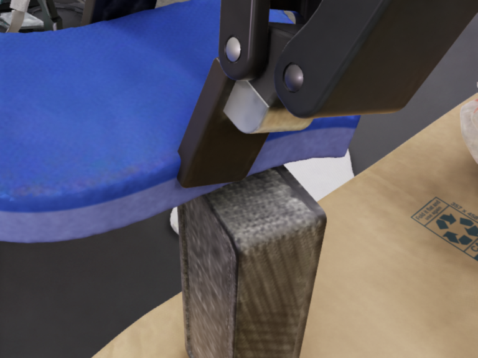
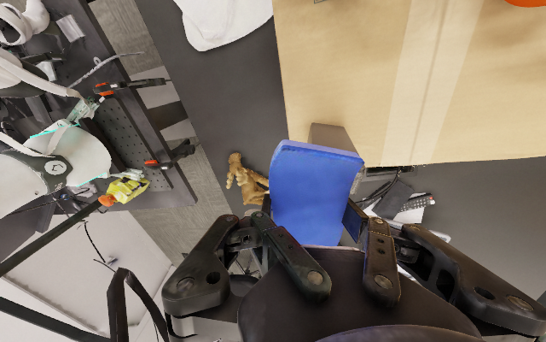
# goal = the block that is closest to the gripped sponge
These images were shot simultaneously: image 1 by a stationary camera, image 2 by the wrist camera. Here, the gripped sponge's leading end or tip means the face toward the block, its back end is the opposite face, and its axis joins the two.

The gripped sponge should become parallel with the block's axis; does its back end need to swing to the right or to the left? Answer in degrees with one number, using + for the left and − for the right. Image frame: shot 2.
8.7

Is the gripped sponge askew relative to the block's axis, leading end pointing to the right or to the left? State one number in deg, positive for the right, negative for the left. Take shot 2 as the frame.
-8.7

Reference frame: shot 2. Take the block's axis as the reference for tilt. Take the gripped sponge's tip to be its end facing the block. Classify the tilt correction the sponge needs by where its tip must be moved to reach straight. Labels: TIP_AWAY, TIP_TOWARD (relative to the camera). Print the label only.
TIP_TOWARD

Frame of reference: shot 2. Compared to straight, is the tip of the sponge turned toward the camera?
No

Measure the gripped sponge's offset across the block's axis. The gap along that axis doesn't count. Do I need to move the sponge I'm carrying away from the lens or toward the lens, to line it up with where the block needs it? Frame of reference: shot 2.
I need to move it toward the lens.

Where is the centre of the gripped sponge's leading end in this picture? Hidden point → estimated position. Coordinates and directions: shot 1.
(157, 124)

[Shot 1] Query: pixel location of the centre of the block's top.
(246, 179)

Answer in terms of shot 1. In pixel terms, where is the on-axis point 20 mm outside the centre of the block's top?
(249, 128)

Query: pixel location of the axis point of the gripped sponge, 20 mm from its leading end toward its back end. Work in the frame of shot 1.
(161, 73)

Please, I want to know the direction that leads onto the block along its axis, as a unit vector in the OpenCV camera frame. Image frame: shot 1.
[-0.04, 0.75, 0.66]

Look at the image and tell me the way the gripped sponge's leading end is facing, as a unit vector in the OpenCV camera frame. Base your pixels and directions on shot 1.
[-0.17, 0.68, 0.71]

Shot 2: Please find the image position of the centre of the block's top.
(334, 178)

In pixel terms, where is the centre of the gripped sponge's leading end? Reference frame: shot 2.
(305, 198)

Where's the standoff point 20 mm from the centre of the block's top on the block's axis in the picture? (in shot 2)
(337, 191)

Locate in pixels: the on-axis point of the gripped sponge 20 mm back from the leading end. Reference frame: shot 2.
(308, 212)

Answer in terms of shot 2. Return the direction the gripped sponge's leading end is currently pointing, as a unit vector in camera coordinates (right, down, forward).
[0.04, -0.46, 0.89]

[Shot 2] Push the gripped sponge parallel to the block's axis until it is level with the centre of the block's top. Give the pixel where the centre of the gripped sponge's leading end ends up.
(305, 191)

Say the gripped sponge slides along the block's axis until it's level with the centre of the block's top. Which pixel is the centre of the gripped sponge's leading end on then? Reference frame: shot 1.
(159, 153)
